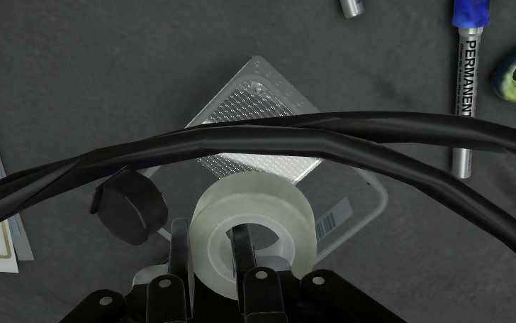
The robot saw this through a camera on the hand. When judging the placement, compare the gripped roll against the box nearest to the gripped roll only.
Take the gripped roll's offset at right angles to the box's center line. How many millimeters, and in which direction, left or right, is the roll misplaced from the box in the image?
1.0 mm, left
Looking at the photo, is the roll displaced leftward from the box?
Yes
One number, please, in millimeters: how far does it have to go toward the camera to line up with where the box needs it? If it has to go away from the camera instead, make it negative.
-9.5 mm
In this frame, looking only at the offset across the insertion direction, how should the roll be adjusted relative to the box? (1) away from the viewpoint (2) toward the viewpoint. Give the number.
1
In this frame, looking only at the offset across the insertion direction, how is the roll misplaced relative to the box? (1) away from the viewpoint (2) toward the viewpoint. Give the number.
2
